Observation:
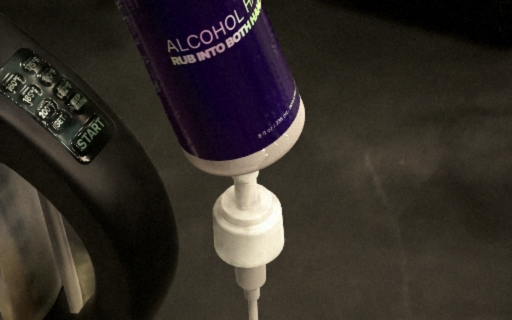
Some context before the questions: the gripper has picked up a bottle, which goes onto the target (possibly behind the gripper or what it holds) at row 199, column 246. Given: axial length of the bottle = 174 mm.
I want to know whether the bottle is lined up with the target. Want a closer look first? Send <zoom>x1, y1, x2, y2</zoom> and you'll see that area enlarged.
<zoom>110, 0, 400, 290</zoom>
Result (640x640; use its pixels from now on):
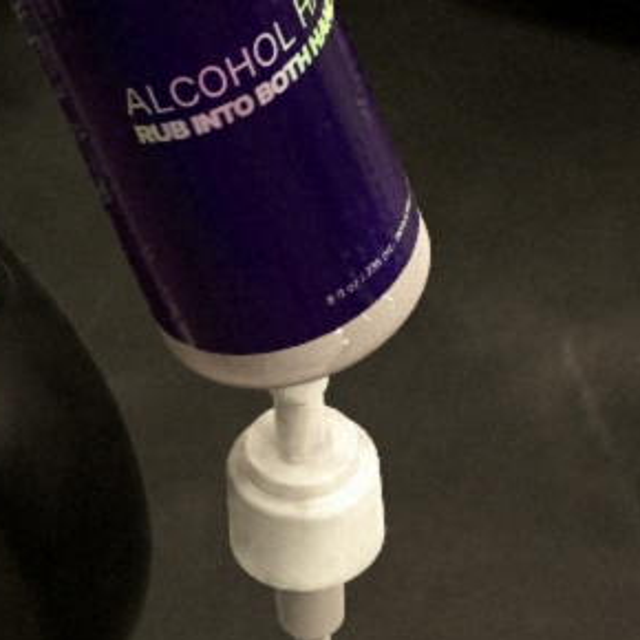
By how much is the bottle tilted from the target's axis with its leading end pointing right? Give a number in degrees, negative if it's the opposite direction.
15
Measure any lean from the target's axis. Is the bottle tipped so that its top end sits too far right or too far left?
left
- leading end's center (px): (301, 298)
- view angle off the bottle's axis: 49 degrees
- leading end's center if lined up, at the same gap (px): (291, 299)
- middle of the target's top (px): (300, 440)
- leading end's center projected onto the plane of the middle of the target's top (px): (310, 438)
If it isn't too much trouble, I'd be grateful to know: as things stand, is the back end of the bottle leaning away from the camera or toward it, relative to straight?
Away
